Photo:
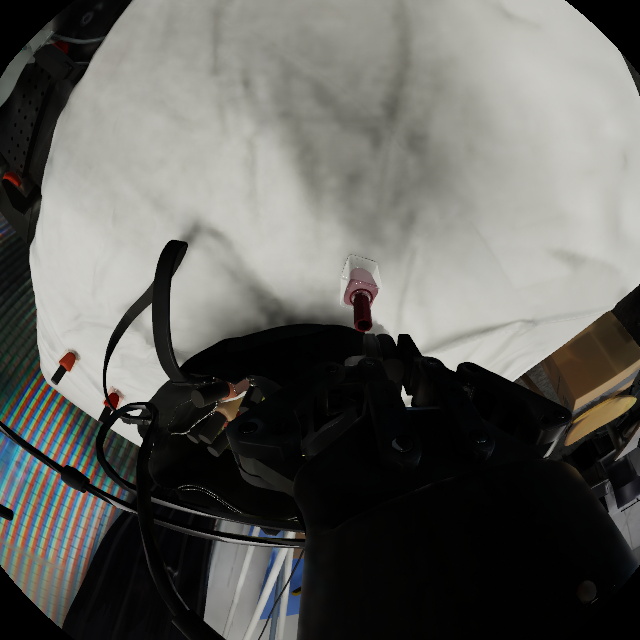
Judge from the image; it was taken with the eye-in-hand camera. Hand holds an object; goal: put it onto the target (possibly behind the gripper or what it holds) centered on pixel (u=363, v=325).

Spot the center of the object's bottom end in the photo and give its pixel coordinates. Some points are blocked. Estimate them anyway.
(382, 345)
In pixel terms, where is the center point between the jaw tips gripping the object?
(385, 348)
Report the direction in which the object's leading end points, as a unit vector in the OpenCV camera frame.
[0.06, -0.34, 0.94]
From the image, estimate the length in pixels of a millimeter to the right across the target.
1.5
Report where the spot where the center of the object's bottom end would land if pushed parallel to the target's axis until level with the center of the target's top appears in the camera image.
(380, 330)
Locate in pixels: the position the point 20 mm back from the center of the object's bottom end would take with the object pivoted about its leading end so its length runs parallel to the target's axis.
(385, 368)
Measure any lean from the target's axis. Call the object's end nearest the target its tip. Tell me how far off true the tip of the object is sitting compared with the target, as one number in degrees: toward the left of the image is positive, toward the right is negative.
4°
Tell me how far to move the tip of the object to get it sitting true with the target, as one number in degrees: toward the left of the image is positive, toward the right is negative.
-4°
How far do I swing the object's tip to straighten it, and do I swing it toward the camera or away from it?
20°, toward the camera
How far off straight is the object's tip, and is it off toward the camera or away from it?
20°, away from the camera
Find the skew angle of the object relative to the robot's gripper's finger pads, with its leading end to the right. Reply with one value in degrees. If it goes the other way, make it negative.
0
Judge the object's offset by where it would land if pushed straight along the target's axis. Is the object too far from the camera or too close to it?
Too far from the camera, by 6 mm.
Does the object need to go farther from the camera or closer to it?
Closer to the camera, by 6 mm.
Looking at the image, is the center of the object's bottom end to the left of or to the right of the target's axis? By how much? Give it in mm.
11 mm right
